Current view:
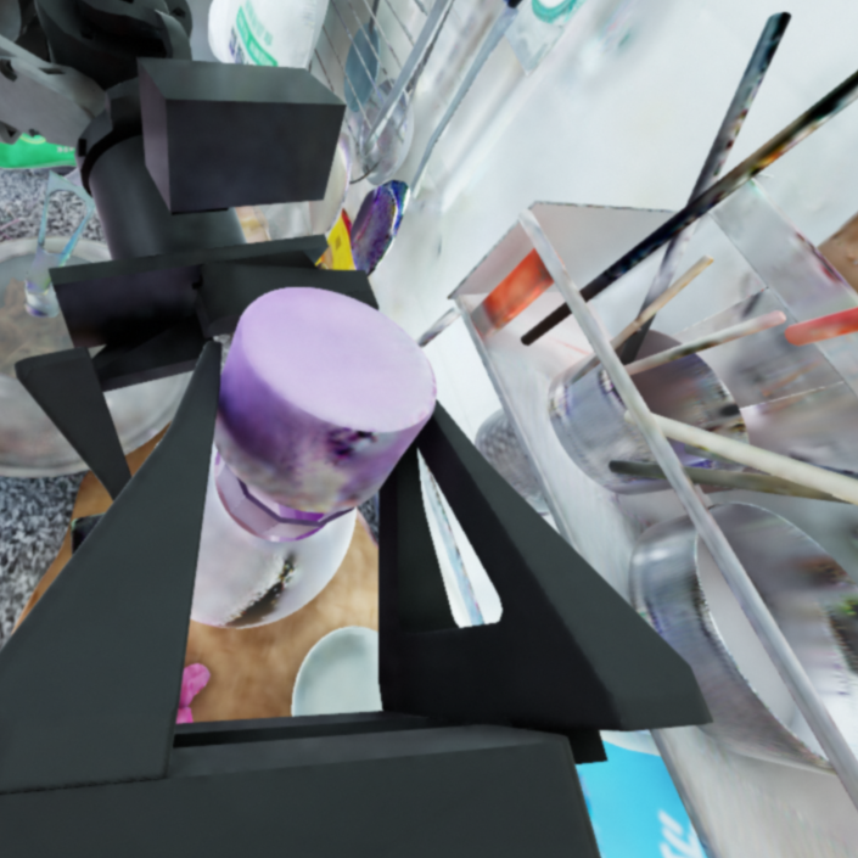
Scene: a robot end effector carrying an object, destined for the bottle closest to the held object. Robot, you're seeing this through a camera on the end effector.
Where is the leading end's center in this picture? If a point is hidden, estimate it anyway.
[303, 426]

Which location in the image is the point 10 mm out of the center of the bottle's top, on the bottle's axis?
[315, 437]

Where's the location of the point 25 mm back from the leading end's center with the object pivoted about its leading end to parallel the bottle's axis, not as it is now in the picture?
[337, 386]

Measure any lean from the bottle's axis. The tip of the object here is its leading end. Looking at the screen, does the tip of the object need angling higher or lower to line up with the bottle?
Higher

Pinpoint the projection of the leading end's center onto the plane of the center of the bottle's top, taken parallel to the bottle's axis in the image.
[292, 440]

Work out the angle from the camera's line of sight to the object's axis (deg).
43.5°

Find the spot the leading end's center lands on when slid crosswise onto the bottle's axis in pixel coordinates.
[317, 435]

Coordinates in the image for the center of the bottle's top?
[304, 448]

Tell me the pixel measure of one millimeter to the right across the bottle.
3.4

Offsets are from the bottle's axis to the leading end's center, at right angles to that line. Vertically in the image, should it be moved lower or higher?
Lower

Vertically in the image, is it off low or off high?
High

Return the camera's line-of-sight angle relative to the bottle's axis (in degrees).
24.1°

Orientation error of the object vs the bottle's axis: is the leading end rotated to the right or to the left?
left
